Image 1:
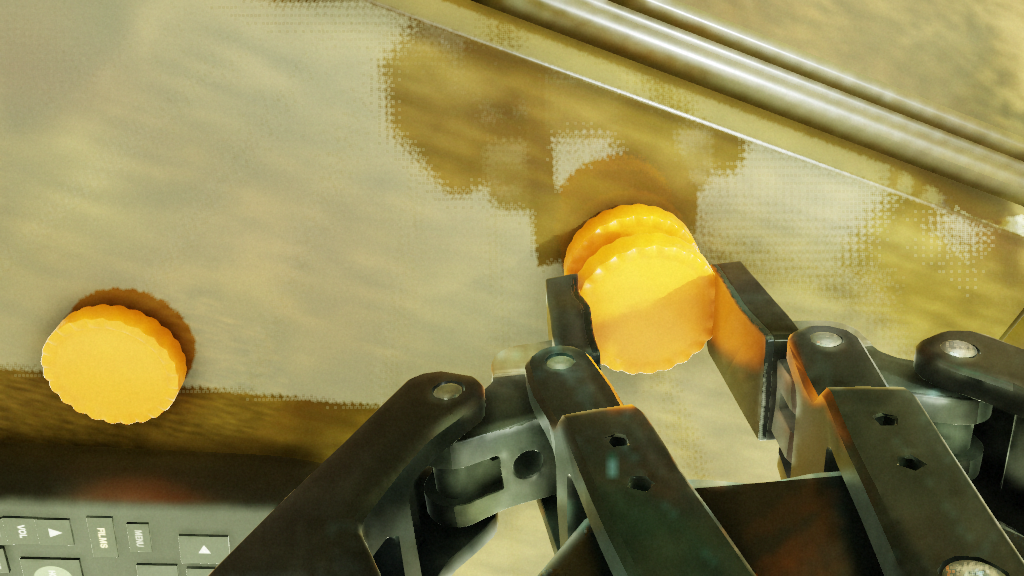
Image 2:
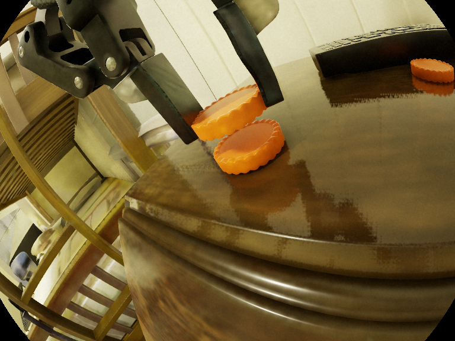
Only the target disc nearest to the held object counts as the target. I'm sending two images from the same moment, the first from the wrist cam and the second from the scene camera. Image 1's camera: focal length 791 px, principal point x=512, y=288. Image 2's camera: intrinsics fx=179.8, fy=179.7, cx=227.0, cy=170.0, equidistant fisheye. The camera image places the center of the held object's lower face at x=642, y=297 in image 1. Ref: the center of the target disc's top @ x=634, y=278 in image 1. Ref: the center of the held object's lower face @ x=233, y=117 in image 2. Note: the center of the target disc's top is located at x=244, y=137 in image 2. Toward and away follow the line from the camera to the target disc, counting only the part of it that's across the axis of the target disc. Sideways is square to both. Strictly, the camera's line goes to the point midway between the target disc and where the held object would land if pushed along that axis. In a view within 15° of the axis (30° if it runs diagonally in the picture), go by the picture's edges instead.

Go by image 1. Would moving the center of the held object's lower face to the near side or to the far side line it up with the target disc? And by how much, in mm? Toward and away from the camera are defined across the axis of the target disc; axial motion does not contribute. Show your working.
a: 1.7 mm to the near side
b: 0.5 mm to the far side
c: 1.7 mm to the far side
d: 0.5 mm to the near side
Image 1: leading end at x=642, y=297, target disc at x=634, y=278
Image 2: leading end at x=233, y=117, target disc at x=244, y=137
Let g be the gap along the axis, d the offset away from image 1's camera, and s the offset to the right in image 1
s ≈ 0.1 mm
In image 1 it looks 4.5 mm out along the axis: 0.53 g + 0.85 d = 4.5
In image 2 it looks 9.5 mm out along the axis: 0.91 g + 0.41 d - 0.02 s = 9.5
Solving: g = 11.2 mm, d = -1.7 mm
Final answer: c

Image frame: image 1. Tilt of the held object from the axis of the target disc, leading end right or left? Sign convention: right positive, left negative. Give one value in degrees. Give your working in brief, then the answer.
Leading end at x=642, y=297
10 mm back along its center line: x=651, y=321
If it were straight, that would be at x=650, y=322
The difference has a component of 0.9 px right
At about 4.86 px/mm, that's 0.9 / 4.86 = 0.2 mm
Its rear end leans asin(0.2 / 10) = 1° that way, so its leading end points left
Final answer: -1

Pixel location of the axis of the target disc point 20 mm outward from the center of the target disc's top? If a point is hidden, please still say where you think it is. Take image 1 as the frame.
x=651, y=325

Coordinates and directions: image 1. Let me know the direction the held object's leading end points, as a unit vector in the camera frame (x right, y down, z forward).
[-0.05, -0.49, 0.87]

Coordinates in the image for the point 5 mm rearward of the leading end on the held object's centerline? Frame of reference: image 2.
x=227, y=106

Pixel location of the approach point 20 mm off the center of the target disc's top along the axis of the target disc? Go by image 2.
x=222, y=97

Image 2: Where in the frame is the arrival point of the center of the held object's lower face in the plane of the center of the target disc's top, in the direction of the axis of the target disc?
x=245, y=139

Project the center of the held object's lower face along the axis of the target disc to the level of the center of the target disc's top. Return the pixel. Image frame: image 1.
x=633, y=272
